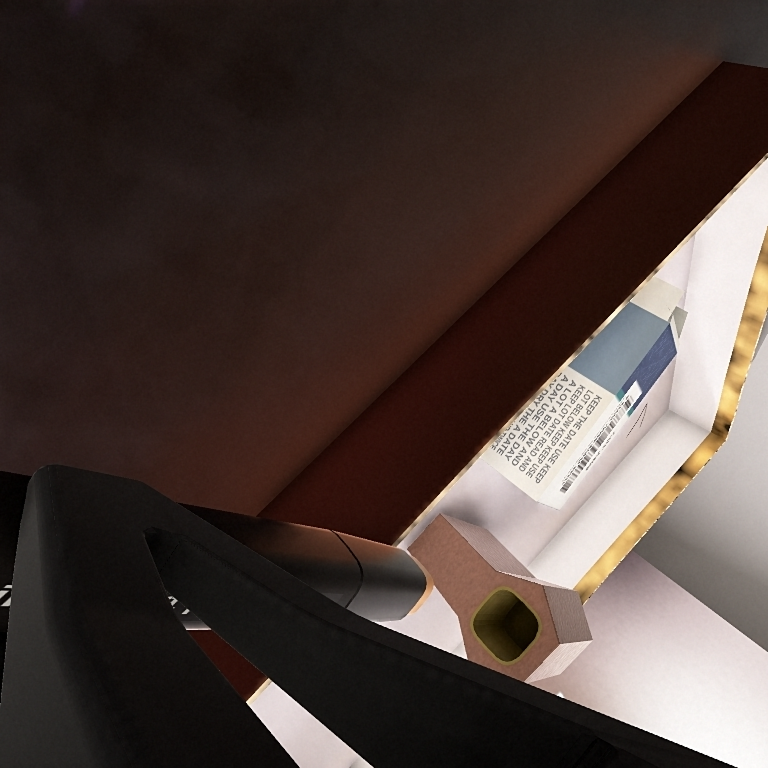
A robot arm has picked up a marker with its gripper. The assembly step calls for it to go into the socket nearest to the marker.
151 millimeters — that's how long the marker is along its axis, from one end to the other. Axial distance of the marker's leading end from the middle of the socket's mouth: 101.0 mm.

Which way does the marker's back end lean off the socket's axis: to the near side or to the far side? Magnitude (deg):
5.2 deg to the far side

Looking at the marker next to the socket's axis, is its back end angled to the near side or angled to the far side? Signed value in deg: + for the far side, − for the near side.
5.2

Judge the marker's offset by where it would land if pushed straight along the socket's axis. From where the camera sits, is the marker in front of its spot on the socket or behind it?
in front

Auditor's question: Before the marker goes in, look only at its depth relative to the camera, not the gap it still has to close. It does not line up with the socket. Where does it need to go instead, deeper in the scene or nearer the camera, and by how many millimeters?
Deeper in the scene, 12 mm

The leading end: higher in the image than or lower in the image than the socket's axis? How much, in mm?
9 mm higher

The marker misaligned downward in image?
No
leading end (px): (410, 584)
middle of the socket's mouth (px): (505, 625)
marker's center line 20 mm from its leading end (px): (355, 580)
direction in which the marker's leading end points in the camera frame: [0.55, 0.29, 0.79]
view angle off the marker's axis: 31.0 deg
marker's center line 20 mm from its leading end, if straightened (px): (364, 579)
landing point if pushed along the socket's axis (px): (538, 598)
